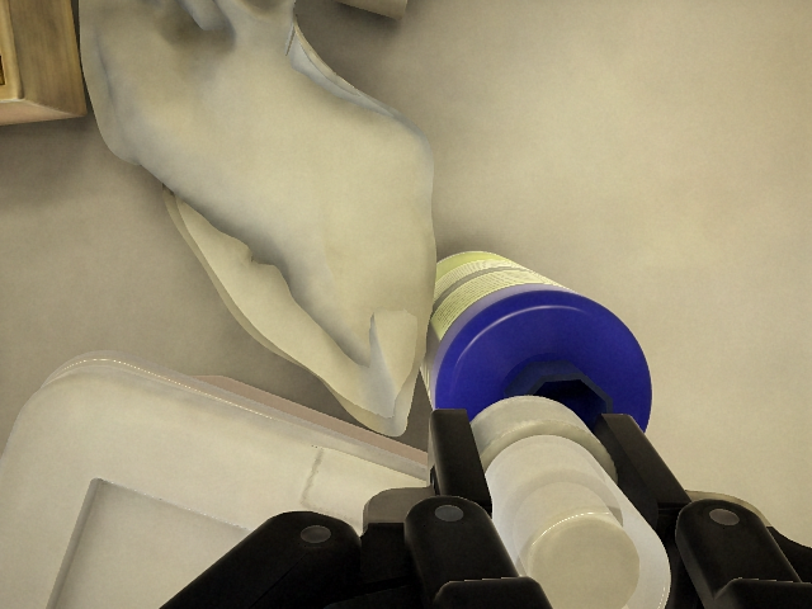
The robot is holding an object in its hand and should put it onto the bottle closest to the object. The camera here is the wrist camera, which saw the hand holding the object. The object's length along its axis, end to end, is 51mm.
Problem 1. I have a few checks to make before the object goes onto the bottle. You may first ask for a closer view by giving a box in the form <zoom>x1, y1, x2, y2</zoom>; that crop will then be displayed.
<zoom>350, 229, 730, 609</zoom>
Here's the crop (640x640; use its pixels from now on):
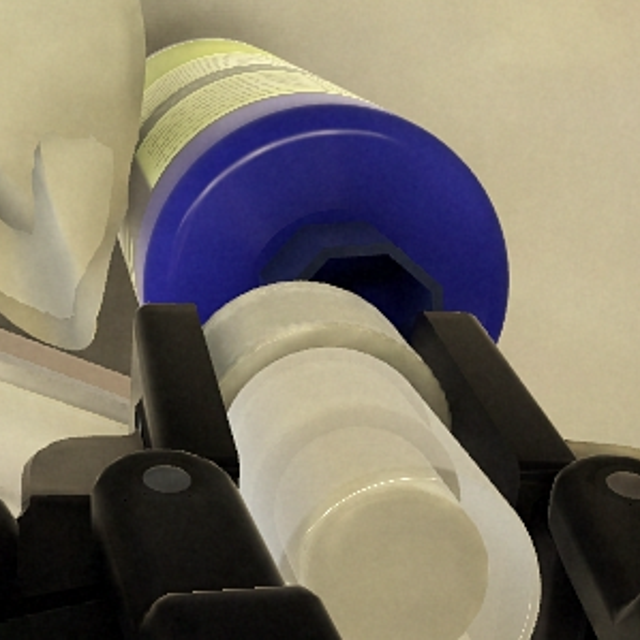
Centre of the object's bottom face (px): (295, 399)
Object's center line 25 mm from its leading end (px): (341, 480)
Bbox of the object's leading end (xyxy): [174, 280, 415, 514]
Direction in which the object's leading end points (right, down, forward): [-0.05, -0.13, 0.99]
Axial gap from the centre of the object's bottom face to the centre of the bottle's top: 14.7 mm
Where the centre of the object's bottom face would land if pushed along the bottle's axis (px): (273, 362)
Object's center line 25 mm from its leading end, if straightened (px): (342, 478)
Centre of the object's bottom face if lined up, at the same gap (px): (391, 359)
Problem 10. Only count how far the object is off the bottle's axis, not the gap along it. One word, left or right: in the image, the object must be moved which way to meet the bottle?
right
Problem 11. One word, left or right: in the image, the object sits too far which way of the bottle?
left
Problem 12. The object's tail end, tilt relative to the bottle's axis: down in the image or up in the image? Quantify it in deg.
0 degrees
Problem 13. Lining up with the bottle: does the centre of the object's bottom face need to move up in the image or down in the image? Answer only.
Up
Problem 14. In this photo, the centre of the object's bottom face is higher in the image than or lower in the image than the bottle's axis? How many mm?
4.5 mm lower
